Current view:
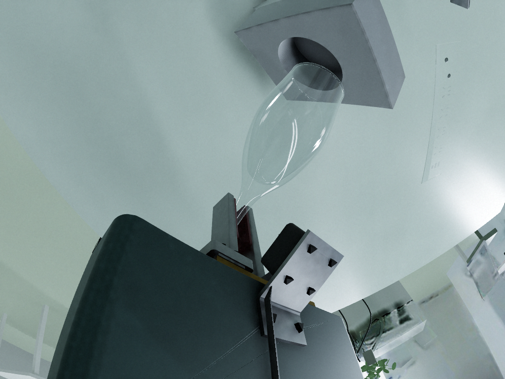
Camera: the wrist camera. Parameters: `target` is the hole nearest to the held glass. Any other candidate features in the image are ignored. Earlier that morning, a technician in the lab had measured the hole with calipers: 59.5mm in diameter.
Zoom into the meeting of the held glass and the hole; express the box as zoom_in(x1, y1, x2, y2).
zoom_in(180, 0, 430, 250)
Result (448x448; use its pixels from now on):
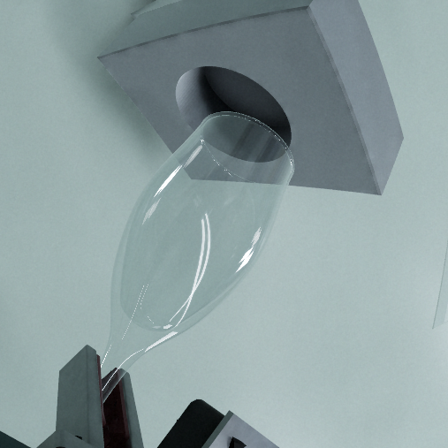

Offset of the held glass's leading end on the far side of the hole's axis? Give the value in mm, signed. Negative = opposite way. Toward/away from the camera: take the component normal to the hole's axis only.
+7

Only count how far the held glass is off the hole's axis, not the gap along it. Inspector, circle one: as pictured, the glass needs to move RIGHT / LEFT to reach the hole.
Left

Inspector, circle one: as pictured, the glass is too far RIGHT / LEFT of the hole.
Right

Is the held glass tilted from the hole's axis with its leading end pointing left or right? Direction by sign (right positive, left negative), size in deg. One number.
-0.4

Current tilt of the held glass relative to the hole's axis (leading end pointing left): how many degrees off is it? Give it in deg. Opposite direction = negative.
+0.4

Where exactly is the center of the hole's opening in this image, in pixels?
(231, 117)

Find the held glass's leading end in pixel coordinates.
(246, 150)

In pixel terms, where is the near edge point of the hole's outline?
(253, 80)

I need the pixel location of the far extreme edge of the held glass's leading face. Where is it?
(230, 172)

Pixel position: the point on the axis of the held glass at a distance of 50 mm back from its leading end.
(196, 229)

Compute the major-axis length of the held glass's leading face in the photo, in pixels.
105 px

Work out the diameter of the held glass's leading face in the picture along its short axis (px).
60 px

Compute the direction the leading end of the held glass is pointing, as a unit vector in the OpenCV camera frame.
[0.52, -0.84, 0.16]

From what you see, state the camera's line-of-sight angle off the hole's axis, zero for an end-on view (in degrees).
51.6°

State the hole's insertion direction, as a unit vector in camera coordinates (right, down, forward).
[0.53, -0.83, 0.16]

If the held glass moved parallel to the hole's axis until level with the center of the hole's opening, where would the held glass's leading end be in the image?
(252, 141)

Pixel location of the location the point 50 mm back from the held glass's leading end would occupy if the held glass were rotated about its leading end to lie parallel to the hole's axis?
(196, 229)
